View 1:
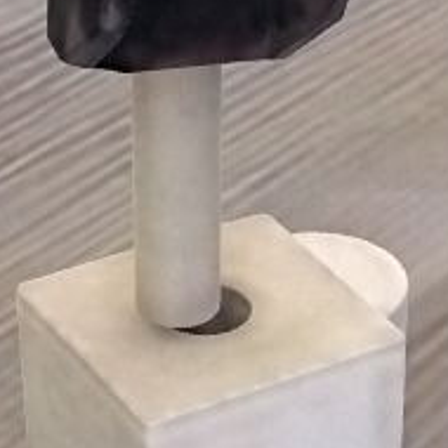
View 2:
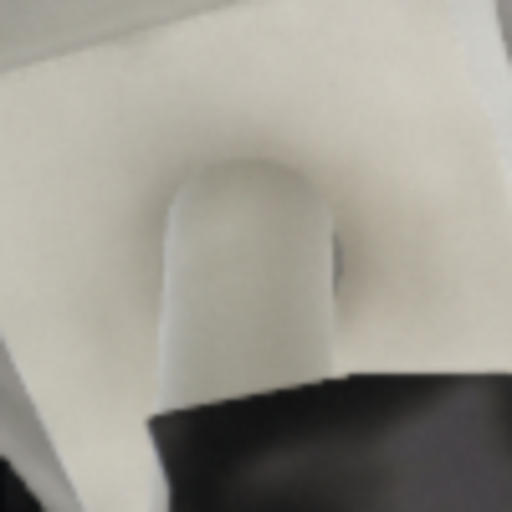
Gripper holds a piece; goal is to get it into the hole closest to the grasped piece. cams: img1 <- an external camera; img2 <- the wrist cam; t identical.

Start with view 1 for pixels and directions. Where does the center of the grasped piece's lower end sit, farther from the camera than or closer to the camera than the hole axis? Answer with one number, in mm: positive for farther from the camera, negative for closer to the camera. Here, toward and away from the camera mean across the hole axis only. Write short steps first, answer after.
View 1: leading end at (177, 306), hole at (205, 308)
View 2: leading end at (249, 222), hole at (252, 261)
Let g be the gap along the axis, d the offset away from view 1's camera, and s the offset to the right in view 1
s ≈ -2.8 mm
In view 1 it looks 0.2 mm out along the axis: 0.84 g + 0.54 d = 0.2
In view 2 it looks -0.1 mm across the axis (right is positive): 0.99 d - 0.17 s = -0.1
Solving: g = 0.6 mm, d = -0.6 mm
Answer: -0.6

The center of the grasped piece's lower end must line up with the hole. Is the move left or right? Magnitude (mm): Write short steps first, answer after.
Leading end at (177, 306), hole at (205, 308)
Gap along the axis ≈ 0.7 mm
Pushed straight in, it lands at (177, 312)
Its miss has a component of 27.7 px left
Scale that way ≈ 9.82 px/mm
Offset = 27.7 / 9.82 = 2.8 mm
Answer: Right, 2.8 mm

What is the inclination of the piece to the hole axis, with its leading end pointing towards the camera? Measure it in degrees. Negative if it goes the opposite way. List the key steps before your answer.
Leading end at (177, 306)
20 mm back along its center line: (176, 131)
If it were straight, that would be at (171, 130)
The difference has a component of 0.7 px closer to the camera
At about 4.99 px/mm, that's 0.7 / 4.99 = 0.1 mm
Its rear end leans asin(0.1 / 20) = 0° that way
Answer: 0
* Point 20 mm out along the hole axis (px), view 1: (201, 133)
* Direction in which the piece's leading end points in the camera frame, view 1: [-0.06, 0.77, 0.64]
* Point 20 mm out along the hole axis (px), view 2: (252, 491)
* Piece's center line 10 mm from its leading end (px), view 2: (247, 333)
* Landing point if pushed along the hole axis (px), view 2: (249, 215)

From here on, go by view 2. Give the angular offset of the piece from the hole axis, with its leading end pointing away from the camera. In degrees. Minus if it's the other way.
-1
